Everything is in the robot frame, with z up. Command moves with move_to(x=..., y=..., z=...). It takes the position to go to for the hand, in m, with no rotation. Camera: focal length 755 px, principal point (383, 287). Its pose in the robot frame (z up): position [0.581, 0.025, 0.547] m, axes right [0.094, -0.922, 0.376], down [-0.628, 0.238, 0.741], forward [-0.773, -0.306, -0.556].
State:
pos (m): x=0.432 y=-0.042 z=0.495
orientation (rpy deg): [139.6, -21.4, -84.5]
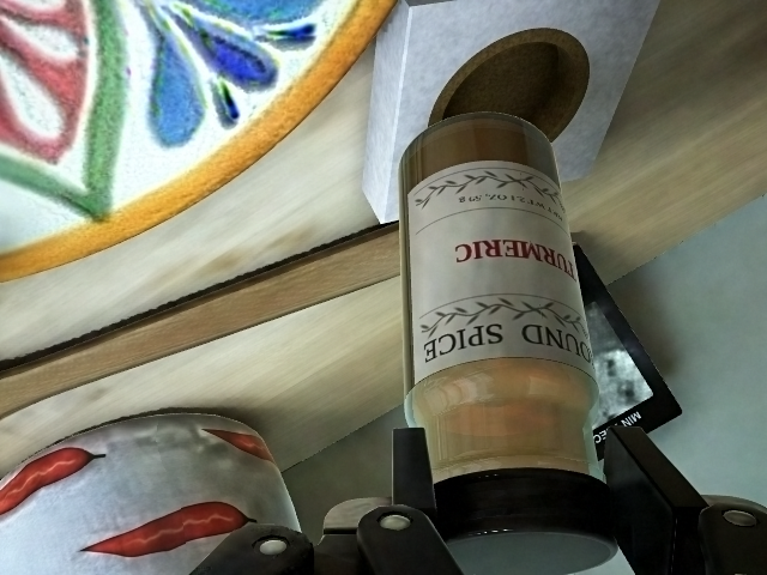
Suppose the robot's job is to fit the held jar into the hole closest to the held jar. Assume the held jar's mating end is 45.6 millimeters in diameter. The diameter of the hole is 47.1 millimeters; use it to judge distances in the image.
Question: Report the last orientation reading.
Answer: [139.6, -21.4, -84.5]
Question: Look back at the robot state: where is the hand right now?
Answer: x=0.432 y=-0.042 z=0.495
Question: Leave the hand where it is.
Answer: move_to(x=0.432, y=-0.042, z=0.495)
